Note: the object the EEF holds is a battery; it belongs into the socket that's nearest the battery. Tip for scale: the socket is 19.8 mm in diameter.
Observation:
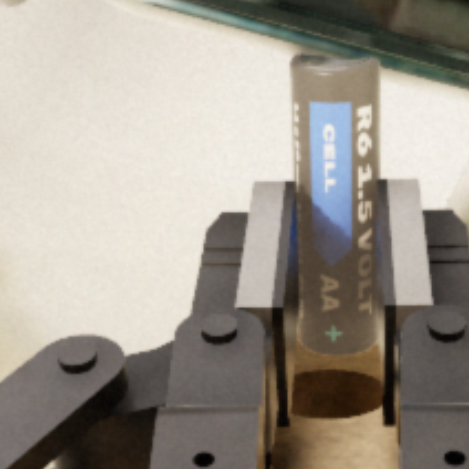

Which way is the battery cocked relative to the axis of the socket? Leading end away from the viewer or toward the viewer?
Away

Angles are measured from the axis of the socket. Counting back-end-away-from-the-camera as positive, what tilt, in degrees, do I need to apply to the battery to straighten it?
4 degrees

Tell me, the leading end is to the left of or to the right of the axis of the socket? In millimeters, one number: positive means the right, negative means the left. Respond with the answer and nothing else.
1.7

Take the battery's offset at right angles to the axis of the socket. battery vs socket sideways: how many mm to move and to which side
1.7 mm, left

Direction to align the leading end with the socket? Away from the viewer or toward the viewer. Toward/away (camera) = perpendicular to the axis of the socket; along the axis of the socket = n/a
Toward
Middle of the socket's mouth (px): (329, 393)
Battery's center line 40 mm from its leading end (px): (335, 116)
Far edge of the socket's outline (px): (329, 369)
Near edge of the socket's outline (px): (329, 419)
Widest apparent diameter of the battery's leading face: 82 px
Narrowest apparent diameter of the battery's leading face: 36 px
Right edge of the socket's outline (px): (389, 393)
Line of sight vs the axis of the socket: 65°
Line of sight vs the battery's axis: 64°
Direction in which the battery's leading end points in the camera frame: [0.02, 0.89, 0.45]
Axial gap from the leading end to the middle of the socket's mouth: 5.5 mm
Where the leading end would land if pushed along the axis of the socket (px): (339, 373)
